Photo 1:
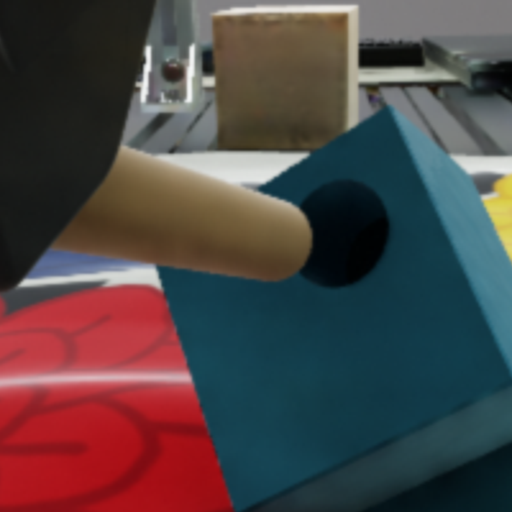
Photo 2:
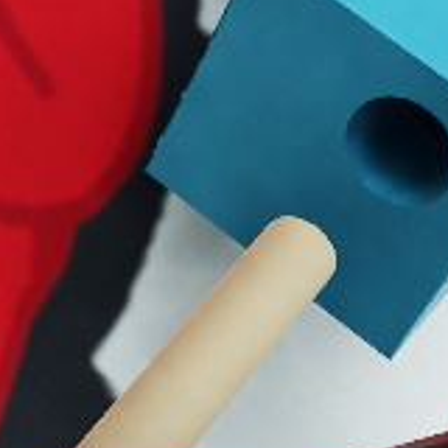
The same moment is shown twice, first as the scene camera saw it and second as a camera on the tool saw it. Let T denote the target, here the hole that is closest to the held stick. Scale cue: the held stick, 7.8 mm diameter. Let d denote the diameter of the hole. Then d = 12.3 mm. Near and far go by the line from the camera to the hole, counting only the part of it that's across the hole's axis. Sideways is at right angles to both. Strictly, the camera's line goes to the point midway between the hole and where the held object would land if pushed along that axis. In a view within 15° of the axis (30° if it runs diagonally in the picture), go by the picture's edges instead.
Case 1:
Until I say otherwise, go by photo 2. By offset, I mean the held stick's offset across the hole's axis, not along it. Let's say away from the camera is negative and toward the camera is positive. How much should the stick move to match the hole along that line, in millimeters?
+5.0 mm
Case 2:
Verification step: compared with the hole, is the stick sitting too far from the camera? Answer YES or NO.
YES
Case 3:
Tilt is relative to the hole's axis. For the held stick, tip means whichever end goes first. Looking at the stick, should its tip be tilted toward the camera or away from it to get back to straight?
away
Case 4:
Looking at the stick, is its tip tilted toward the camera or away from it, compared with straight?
toward
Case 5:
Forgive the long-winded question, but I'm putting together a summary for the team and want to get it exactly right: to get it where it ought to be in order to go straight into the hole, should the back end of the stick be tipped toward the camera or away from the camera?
Toward
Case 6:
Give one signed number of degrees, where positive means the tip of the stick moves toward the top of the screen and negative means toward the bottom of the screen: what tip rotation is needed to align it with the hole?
-5
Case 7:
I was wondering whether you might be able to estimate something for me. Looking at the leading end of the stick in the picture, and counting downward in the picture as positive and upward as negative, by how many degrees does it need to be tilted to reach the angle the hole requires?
+5°
